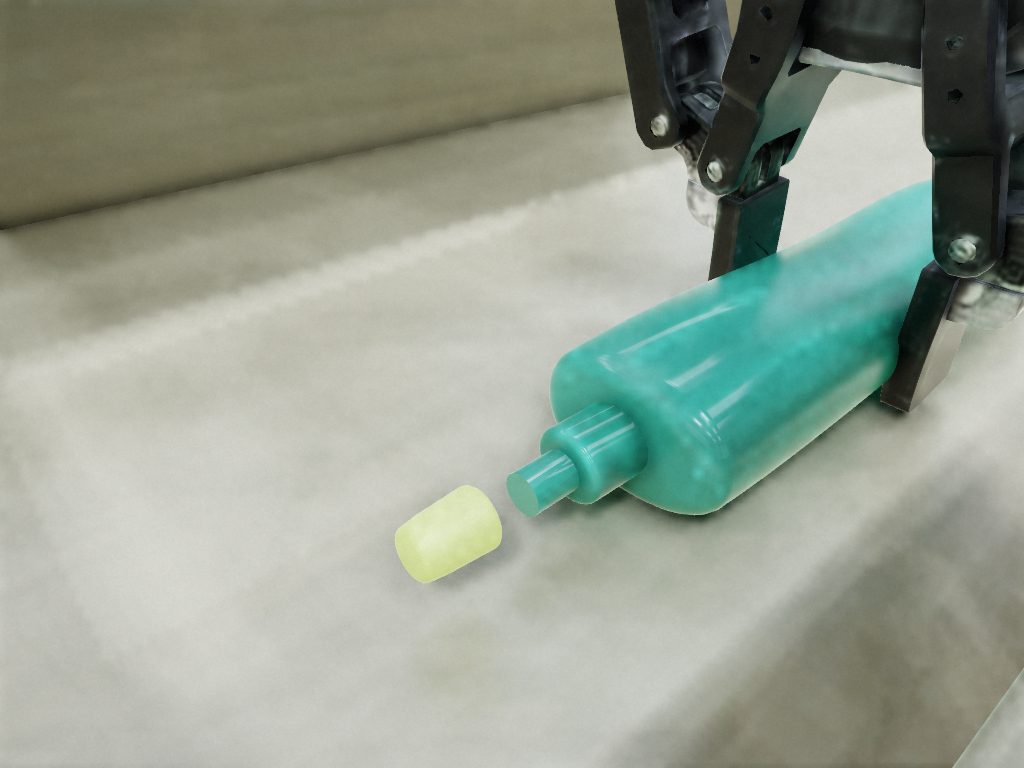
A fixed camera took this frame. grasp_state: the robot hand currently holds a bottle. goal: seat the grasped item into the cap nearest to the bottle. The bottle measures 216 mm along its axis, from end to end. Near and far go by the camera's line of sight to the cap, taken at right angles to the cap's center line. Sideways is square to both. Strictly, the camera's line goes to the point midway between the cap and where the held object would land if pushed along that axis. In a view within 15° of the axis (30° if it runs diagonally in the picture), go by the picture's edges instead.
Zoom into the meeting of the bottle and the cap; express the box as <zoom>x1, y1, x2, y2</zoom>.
<zoom>420, 410, 620, 610</zoom>
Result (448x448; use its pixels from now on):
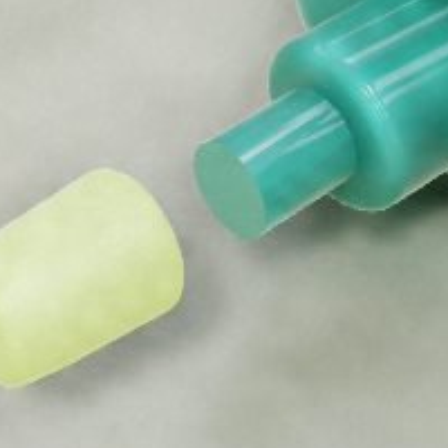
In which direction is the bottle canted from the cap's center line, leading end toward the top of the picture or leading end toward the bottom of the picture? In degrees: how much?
Down, 0.9 deg
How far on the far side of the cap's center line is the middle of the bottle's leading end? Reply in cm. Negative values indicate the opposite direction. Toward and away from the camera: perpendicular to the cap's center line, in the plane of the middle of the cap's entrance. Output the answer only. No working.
0.2
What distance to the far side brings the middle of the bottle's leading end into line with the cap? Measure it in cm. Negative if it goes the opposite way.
-0.2
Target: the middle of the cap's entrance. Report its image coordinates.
[138, 235]
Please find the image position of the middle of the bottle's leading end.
[228, 190]
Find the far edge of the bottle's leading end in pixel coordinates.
[206, 203]
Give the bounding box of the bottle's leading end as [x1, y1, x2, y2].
[193, 142, 265, 238]
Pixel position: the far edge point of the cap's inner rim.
[113, 249]
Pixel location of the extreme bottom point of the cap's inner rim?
[170, 291]
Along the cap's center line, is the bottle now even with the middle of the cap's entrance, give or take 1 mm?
No
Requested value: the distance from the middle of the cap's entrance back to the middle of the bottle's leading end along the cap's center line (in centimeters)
1.0 cm
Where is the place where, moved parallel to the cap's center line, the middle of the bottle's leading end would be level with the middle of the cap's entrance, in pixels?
[133, 246]
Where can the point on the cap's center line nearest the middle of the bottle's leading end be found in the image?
[234, 179]
